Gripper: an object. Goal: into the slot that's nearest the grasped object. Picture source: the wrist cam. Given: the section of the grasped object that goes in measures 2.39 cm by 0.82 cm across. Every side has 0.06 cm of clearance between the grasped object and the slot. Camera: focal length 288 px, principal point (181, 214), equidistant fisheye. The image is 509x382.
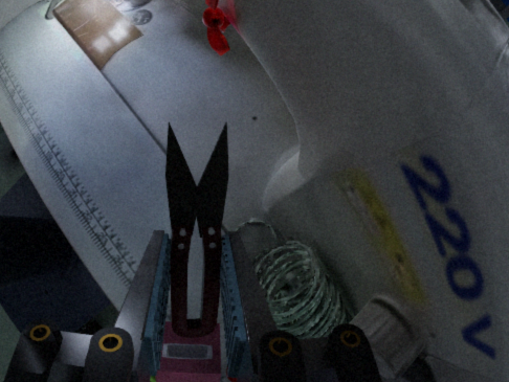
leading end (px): (193, 332)
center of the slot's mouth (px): (187, 351)
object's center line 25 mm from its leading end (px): (194, 300)
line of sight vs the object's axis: 41°
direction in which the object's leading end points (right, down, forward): [0.00, 0.91, 0.42]
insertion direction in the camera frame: [0.01, 0.87, 0.49]
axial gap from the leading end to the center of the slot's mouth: 19.7 mm
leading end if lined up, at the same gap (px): (187, 332)
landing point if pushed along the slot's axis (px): (192, 351)
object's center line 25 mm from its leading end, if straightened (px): (194, 303)
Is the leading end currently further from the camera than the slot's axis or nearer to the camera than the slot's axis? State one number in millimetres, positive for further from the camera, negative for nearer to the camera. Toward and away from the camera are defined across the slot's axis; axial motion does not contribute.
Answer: -0.1
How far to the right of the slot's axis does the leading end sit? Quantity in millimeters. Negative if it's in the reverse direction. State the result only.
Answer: 3.3
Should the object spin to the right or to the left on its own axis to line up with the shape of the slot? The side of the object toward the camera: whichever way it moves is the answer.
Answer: left
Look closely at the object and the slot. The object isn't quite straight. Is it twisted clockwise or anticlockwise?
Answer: anticlockwise
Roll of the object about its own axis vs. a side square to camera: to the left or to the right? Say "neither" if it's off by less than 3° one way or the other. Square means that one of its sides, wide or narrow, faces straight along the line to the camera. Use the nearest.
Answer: right
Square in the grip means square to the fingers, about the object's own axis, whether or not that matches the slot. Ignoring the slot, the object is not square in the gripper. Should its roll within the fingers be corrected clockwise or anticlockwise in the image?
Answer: Clockwise
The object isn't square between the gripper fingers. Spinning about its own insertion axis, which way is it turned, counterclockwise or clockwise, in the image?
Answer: counterclockwise
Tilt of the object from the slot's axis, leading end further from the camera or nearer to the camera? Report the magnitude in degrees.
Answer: 4° nearer
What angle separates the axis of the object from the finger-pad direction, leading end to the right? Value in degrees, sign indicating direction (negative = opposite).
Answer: 0
